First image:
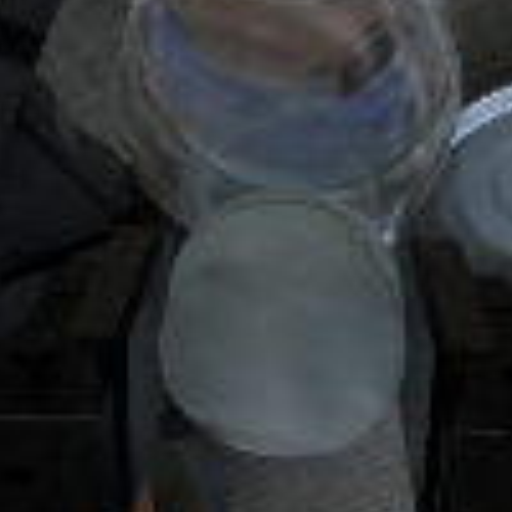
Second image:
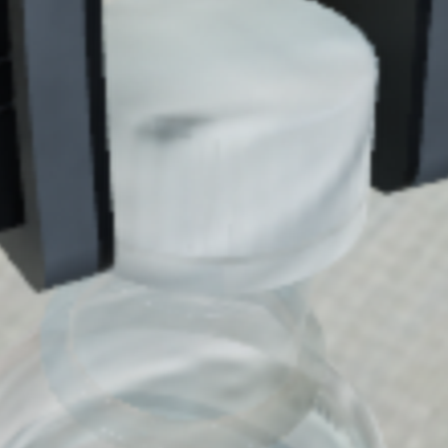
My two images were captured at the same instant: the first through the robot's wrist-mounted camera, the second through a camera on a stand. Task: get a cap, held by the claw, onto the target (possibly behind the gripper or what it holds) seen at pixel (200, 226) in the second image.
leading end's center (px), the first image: (285, 296)
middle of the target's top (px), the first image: (289, 259)
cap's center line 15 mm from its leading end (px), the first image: (280, 355)
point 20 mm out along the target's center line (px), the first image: (290, 359)
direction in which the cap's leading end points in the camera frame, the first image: [0.02, -0.30, 0.95]
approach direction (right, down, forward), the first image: [-0.02, -0.46, 0.89]
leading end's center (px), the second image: (211, 200)
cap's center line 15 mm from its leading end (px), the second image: (214, 60)
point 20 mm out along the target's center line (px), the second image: (229, 60)
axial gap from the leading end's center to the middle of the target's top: 0.5 cm
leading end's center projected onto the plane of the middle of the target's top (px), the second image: (205, 241)
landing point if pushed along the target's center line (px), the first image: (285, 272)

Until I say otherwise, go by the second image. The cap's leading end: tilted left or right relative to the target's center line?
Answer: right

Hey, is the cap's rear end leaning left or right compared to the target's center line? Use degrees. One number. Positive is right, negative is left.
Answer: -8

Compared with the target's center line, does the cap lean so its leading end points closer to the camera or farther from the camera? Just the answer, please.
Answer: closer
